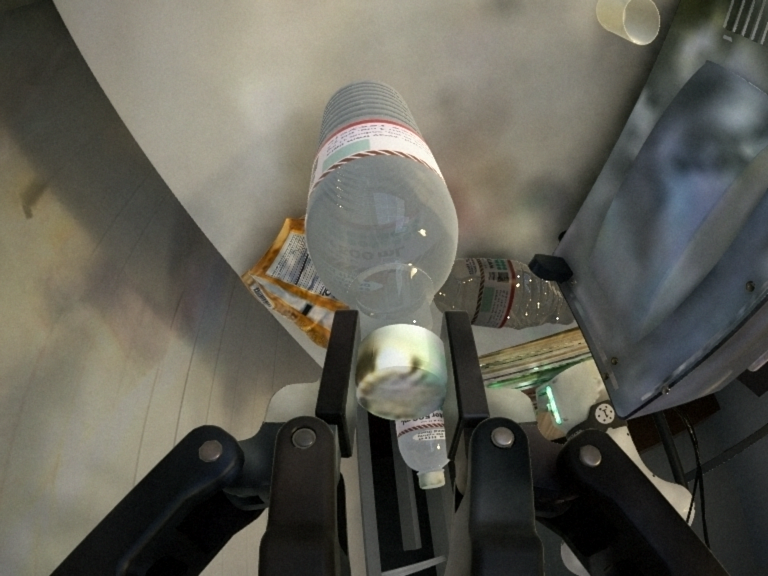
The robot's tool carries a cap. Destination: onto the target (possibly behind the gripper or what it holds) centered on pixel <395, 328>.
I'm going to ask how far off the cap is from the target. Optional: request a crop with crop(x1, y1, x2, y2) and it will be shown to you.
crop(270, 260, 460, 450)
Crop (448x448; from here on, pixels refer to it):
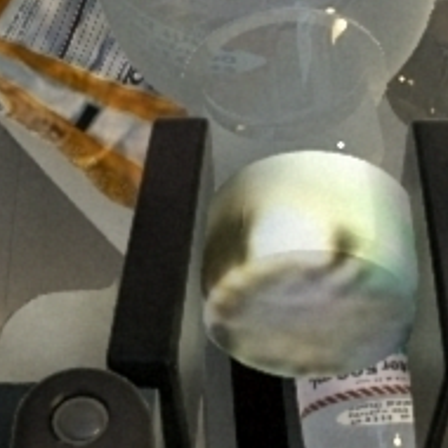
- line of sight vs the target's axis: 55°
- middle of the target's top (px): [295, 161]
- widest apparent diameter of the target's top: 180 px
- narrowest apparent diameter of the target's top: 104 px
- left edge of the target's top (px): [206, 173]
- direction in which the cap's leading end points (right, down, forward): [0.04, -0.56, 0.82]

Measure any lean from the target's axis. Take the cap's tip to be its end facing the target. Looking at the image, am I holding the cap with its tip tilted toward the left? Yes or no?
No

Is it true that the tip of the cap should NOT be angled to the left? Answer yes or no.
no
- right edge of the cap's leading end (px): [418, 225]
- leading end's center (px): [311, 232]
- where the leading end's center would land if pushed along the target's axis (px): [300, 160]
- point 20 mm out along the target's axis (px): [313, 294]

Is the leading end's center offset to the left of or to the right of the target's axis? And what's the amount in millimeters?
right, 1 mm
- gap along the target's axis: 11 mm
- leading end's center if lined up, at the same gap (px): [305, 234]

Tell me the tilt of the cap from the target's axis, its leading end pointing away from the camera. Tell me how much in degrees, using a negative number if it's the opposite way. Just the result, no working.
14

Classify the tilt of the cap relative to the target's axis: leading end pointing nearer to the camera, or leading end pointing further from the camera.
further
